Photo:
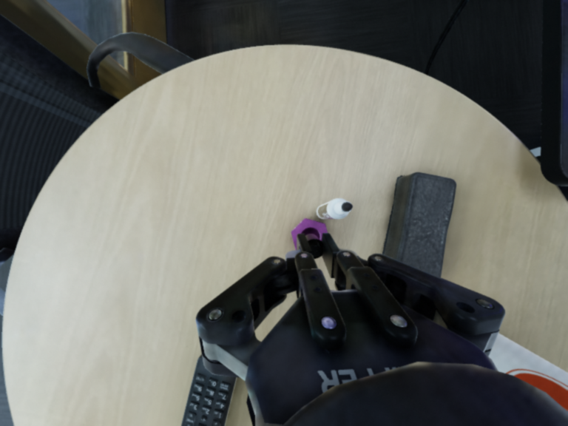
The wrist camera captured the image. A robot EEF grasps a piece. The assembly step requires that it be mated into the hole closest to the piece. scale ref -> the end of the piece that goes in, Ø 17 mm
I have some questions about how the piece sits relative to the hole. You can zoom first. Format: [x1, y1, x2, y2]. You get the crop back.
[260, 200, 360, 300]
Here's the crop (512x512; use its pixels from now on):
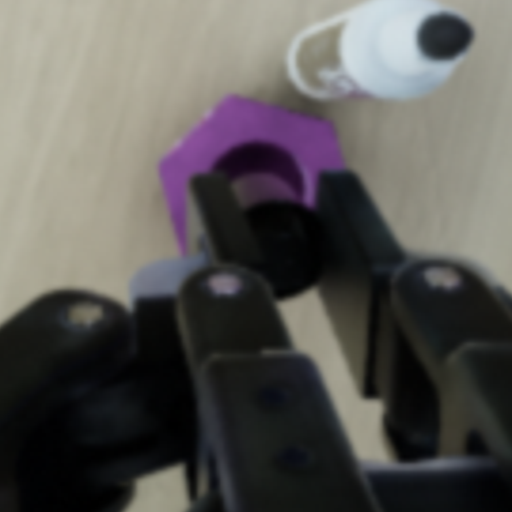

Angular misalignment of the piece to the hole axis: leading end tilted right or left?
left

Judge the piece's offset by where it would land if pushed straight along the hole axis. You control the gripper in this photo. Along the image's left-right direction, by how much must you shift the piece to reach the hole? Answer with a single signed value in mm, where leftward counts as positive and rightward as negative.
-1.4 mm

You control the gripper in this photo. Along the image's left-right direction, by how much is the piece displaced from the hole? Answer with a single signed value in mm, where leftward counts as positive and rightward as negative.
+1.4 mm

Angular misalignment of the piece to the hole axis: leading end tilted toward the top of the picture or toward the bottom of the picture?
up

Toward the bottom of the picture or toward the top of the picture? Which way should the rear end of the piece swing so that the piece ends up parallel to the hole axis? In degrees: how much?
11° up
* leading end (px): (257, 209)
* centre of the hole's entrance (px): (258, 194)
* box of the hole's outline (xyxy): [203, 140, 313, 248]
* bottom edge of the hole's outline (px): (258, 248)
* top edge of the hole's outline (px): (258, 140)
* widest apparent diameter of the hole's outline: 109 px
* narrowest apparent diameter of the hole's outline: 106 px
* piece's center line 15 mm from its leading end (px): (269, 236)
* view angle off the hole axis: 7°
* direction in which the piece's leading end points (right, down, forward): [-0.01, -0.17, 0.99]

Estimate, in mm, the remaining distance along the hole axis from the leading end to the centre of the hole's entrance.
Unclear from nearly end-on: about 0 to 22 mm. A look from the side would settle it.
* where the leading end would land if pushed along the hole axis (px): (251, 199)
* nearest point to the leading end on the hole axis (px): (264, 205)
